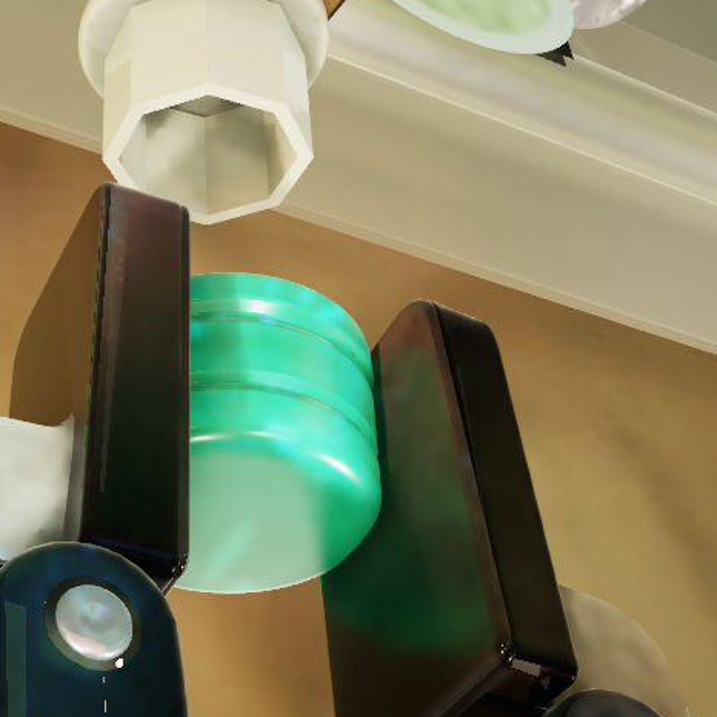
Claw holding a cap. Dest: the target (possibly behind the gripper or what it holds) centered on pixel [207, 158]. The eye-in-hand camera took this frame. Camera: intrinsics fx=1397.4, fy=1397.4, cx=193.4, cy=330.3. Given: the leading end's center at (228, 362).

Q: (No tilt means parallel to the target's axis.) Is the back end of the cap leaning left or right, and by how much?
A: Left, 3°
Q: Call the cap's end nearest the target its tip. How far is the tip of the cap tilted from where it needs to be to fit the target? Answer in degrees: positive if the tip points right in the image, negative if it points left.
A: +3°
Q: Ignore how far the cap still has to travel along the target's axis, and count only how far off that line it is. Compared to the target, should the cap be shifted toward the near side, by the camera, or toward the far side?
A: Toward the near side, 2.7 mm.
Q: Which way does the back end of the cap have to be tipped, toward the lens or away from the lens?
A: Away from the lens
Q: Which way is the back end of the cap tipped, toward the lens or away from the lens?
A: Toward the lens
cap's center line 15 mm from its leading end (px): (226, 503)
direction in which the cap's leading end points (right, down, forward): [0.03, -0.76, 0.65]
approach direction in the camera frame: [-0.02, -0.82, 0.57]
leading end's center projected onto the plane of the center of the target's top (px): (220, 176)
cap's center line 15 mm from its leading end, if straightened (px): (235, 511)
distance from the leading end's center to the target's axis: 3.0 mm
